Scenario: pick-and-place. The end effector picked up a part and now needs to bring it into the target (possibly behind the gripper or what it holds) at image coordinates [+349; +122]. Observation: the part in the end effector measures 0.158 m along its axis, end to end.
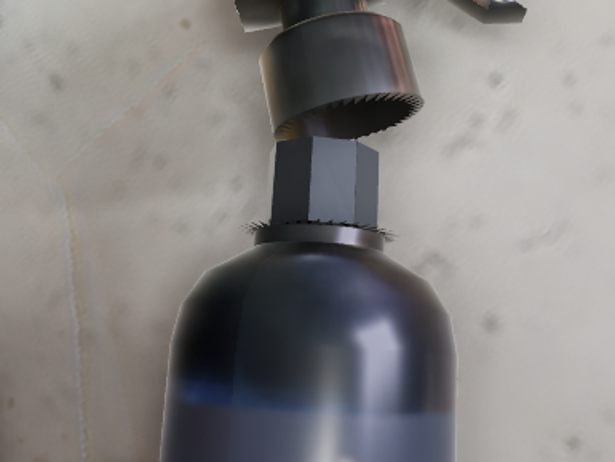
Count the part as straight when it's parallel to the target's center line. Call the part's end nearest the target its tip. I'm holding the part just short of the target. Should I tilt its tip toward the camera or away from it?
Toward the camera.
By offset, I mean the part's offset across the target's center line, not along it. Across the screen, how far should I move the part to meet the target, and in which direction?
6.1 mm to the right
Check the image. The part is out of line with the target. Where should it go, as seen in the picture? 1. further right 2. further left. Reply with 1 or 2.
1
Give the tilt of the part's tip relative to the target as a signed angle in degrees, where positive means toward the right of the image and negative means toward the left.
+14°
